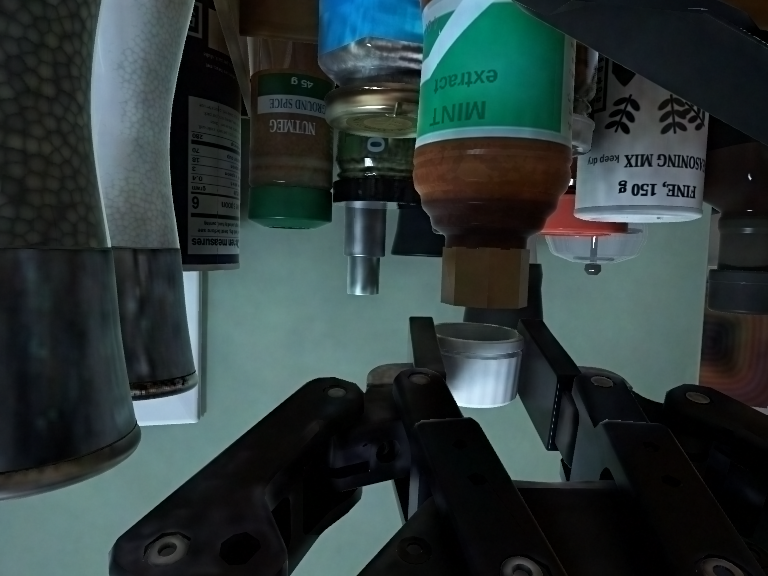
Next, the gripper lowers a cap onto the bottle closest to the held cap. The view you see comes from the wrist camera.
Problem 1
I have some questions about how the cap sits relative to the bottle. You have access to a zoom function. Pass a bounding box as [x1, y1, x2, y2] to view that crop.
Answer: [410, 230, 580, 400]
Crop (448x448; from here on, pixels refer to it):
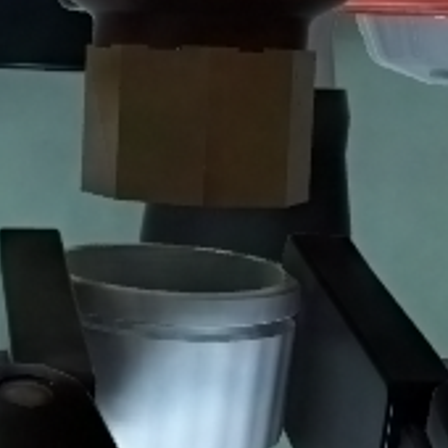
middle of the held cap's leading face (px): [168, 267]
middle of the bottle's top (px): [193, 195]
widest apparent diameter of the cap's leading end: 268 px
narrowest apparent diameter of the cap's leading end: 52 px
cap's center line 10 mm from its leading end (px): [163, 352]
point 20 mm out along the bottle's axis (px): [185, 374]
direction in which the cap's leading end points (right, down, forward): [0.04, -0.99, -0.13]
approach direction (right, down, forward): [0.03, -1.00, -0.07]
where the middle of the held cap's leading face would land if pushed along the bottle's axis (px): [171, 191]
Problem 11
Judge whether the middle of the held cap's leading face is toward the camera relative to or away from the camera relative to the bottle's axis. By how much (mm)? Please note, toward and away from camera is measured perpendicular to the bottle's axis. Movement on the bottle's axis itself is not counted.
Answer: Can't tell exactly from this view: probably between 5.0 mm toward and 9.0 mm away. A closer look or another angle would help.
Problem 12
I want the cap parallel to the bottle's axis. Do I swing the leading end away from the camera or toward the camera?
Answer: away
